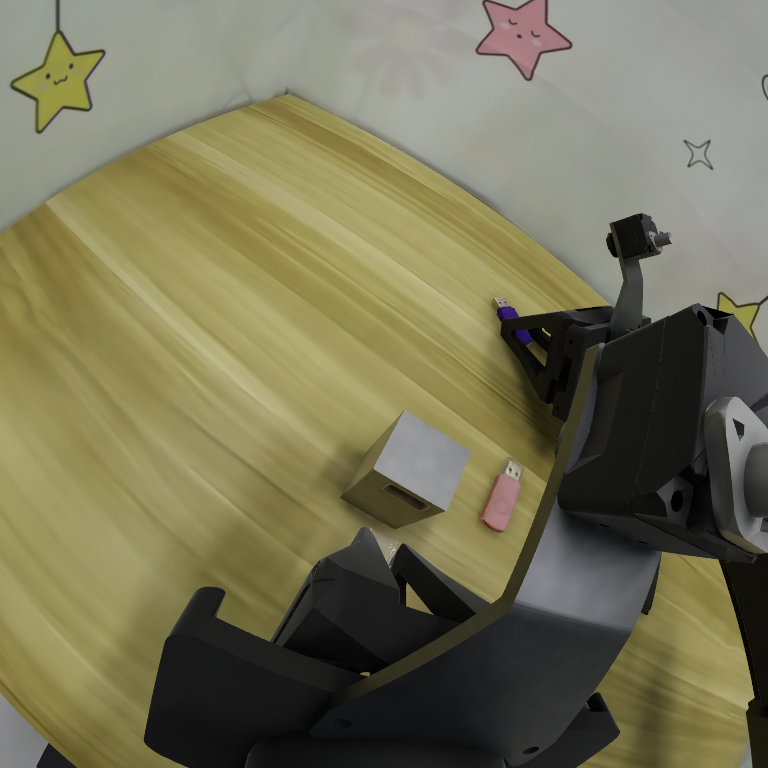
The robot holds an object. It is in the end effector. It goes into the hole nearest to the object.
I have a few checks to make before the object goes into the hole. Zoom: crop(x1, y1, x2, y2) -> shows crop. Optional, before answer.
crop(340, 450, 470, 580)
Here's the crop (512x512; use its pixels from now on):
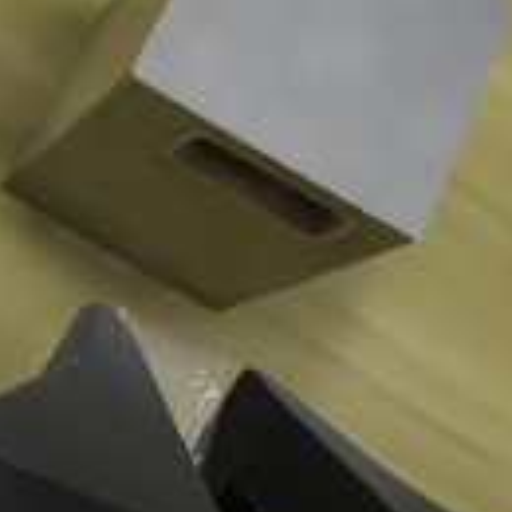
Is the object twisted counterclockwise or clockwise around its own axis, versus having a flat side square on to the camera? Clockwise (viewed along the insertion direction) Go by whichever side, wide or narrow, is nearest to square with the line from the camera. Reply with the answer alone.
clockwise
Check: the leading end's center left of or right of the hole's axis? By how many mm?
left, 2.2 mm
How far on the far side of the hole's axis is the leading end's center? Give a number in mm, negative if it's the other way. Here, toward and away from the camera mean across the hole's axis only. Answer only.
-1.8
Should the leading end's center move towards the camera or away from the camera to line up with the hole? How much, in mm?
away, 1.8 mm
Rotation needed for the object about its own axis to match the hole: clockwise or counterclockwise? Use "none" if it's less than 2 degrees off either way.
counterclockwise
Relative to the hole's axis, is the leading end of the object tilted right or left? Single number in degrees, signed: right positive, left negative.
-7
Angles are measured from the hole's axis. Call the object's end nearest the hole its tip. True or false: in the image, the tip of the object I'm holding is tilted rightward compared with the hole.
False
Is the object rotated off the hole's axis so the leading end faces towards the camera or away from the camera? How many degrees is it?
away, 2 degrees
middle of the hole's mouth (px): (259, 188)
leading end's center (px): (164, 337)
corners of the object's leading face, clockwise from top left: (83, 310), (113, 302), (245, 362), (212, 368)
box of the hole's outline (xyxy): [168, 133, 354, 239]
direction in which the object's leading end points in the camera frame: [0.31, -0.75, 0.58]
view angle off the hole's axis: 70 degrees
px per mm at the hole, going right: 8.8
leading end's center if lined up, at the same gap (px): (180, 349)
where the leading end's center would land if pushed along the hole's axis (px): (244, 175)
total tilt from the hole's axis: 8 degrees
